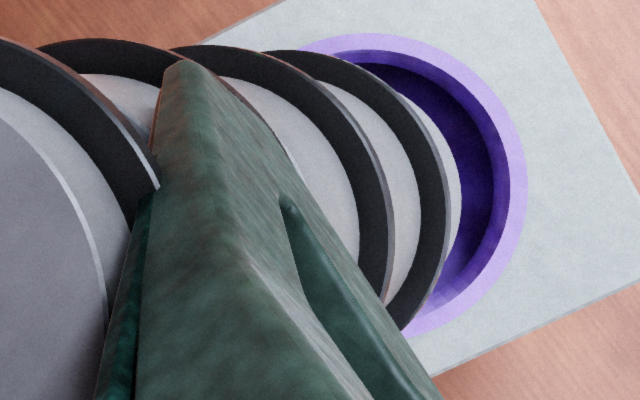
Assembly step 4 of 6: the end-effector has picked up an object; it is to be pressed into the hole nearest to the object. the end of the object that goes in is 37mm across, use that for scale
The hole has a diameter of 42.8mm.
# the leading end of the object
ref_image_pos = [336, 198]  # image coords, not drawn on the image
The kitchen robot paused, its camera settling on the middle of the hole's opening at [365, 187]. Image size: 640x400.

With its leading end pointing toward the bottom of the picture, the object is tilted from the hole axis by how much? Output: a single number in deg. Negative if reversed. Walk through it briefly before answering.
Leading end at [336, 198]
50 mm back along its center line: [230, 226]
If it were straight, that would be at [336, 201]
The difference has a component of 25.6 px toward the bottom of the picture
At about 8.24 px/mm, that's 25.6 / 8.24 = 3.1 mm
Its rear end leans asin(3.1 / 50) = 4° that way, so its leading end points toward the top of the picture
=> -4

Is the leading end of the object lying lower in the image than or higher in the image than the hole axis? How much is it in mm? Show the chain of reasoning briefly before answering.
Leading end at [336, 198], hole at [365, 187]
Gap along the axis ≈ 5.3 mm
Pushed straight in, it lands at [336, 198]
Its miss has a component of 10.4 px toward the bottom of the picture
Scale that way ≈ 6.45 px/mm
Offset = 10.4 / 6.45 = 1.6 mm
=> lower, 1.6 mm

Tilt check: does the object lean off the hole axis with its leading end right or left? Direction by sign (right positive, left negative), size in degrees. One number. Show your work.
Leading end at [336, 198]
50 mm back along its center line: [230, 226]
If it were straight, that would be at [336, 201]
The difference has a component of 106.5 px left
At about 8.37 px/mm, that's 106.5 / 8.37 = 12.7 mm
Its rear end leans asin(12.7 / 50) = 15° that way, so its leading end points right
=> 15

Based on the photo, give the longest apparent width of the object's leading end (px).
245 px

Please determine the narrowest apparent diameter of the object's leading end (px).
238 px

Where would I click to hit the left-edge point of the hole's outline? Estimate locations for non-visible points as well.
[225, 187]

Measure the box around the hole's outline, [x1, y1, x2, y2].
[225, 49, 510, 326]

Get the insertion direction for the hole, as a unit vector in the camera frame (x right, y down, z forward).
[0.22, 0.01, 0.98]
